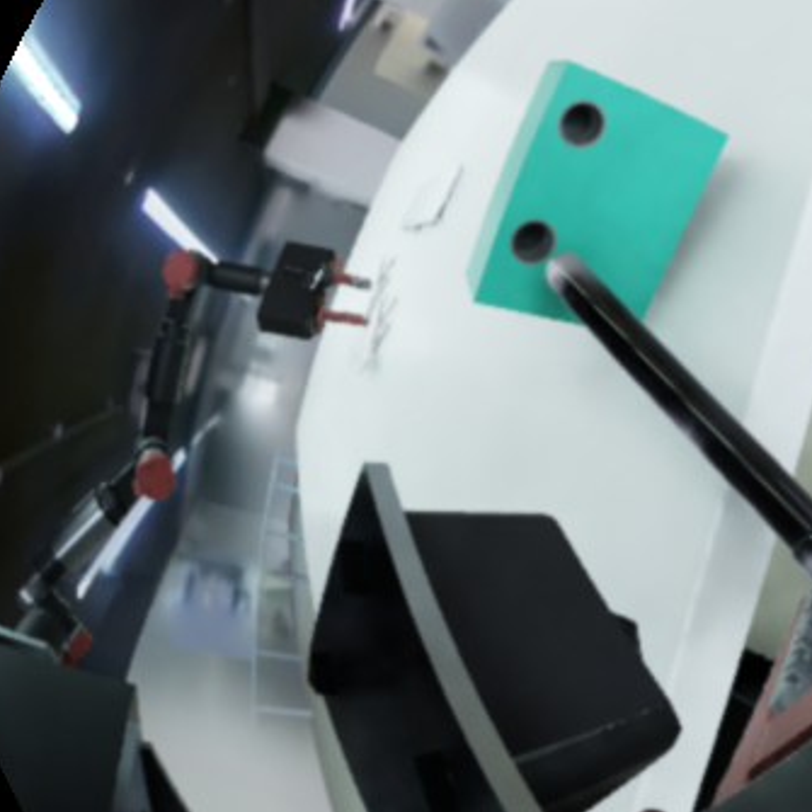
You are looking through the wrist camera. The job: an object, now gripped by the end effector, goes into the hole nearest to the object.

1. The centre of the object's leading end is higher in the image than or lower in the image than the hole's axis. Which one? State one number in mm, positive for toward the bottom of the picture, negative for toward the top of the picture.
4.9

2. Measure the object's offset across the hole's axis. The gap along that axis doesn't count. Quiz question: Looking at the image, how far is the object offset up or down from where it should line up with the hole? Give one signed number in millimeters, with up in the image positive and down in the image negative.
-4.9 mm

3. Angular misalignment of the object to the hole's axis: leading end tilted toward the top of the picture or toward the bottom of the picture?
up

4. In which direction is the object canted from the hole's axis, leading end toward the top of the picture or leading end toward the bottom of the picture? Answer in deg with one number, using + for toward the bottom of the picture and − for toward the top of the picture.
-19.5

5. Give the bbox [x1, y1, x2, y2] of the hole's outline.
[512, 222, 553, 261]

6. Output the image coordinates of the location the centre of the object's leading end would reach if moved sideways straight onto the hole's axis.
(541, 253)

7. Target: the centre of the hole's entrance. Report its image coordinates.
(533, 242)

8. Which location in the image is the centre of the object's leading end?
(558, 265)

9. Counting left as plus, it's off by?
-4.2 mm

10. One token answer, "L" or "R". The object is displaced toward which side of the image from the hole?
R

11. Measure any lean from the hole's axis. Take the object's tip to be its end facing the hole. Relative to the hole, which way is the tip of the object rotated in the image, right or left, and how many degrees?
Left, 13.5 degrees

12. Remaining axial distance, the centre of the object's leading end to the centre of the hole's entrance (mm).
10.6 mm

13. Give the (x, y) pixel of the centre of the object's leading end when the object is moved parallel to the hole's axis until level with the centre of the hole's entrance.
(550, 254)

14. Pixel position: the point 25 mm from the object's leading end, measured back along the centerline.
(609, 320)

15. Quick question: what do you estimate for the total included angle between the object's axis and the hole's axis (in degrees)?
24.1
